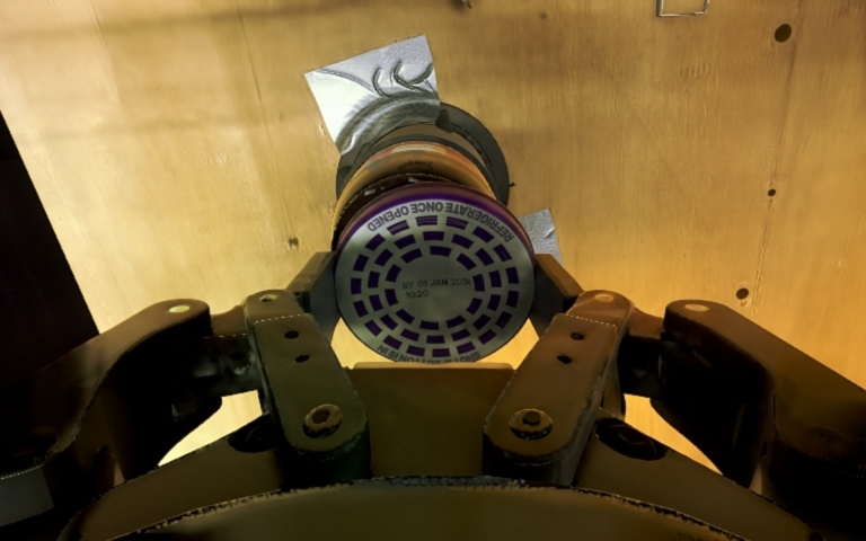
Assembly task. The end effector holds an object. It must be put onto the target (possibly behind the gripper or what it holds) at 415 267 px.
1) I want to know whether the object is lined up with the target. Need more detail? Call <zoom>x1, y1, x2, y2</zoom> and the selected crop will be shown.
<zoom>280, 40, 680, 440</zoom>
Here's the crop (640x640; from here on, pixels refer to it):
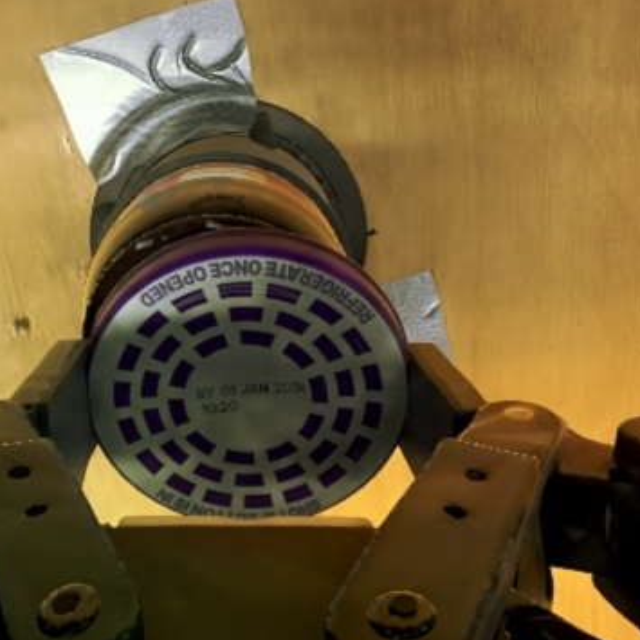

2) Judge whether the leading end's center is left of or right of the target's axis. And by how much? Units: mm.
Right, 6.5 mm

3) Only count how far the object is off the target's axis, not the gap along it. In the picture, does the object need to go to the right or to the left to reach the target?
It needs to go to the left.

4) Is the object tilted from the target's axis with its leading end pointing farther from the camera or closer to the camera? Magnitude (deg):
Closer, 9 degrees

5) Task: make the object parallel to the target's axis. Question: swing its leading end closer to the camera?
No

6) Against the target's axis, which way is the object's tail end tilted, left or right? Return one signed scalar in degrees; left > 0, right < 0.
1

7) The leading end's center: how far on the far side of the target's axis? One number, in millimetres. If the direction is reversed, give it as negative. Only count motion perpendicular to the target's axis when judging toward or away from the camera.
0.6

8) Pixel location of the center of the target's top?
(217, 365)

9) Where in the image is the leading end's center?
(248, 380)

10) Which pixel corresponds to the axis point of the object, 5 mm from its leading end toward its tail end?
(247, 393)

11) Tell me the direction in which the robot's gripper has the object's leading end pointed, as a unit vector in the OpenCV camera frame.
[0.01, -0.51, 0.86]

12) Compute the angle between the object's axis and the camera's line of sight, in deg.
32 degrees

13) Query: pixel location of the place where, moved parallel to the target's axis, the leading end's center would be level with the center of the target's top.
(247, 368)

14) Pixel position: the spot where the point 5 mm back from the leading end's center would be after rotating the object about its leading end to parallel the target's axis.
(248, 389)
